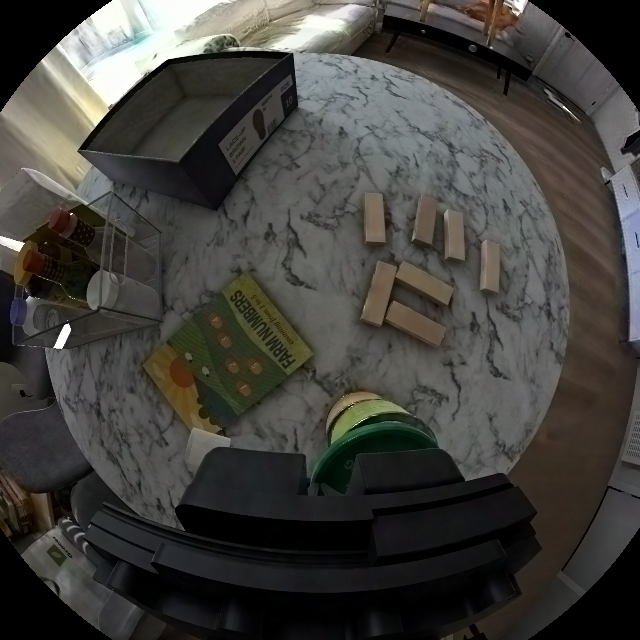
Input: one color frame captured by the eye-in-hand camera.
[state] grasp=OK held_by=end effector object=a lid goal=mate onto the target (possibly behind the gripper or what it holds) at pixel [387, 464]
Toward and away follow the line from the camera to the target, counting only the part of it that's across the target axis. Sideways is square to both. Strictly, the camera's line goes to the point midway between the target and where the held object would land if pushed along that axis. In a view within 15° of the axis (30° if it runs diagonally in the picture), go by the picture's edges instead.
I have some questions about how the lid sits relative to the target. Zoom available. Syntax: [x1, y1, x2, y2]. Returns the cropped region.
[240, 360, 500, 620]
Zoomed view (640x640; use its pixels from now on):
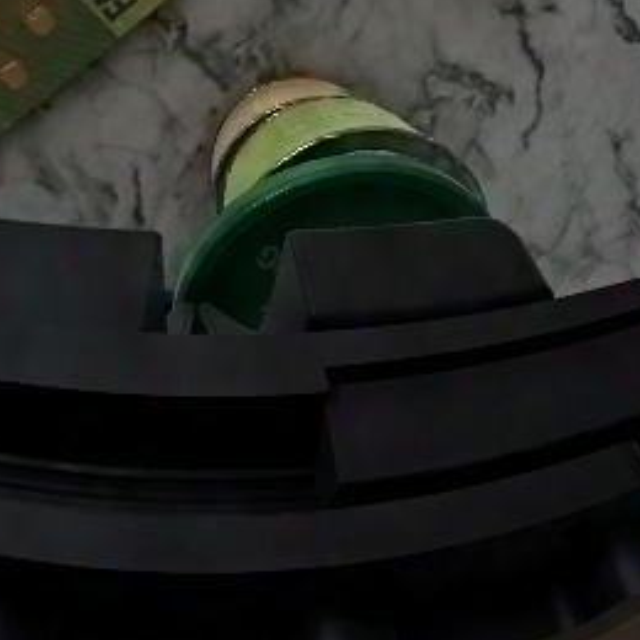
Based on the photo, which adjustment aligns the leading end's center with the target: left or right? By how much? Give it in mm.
10.8 mm right
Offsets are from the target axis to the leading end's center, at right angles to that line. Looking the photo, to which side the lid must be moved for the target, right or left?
Right
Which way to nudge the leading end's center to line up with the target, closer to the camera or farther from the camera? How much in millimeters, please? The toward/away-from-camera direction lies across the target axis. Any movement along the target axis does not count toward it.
5.3 mm farther
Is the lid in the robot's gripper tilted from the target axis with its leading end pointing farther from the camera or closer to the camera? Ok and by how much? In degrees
3° closer
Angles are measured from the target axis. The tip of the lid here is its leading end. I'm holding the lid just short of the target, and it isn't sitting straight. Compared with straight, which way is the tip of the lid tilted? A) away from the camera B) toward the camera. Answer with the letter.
B
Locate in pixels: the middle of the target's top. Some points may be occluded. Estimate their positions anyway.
(363, 258)
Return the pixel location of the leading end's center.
(344, 307)
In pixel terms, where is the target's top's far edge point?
(410, 353)
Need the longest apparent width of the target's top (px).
276
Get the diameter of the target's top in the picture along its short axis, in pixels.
232
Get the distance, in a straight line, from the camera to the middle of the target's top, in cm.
20.9 cm
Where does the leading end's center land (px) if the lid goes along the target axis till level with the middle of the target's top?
(325, 260)
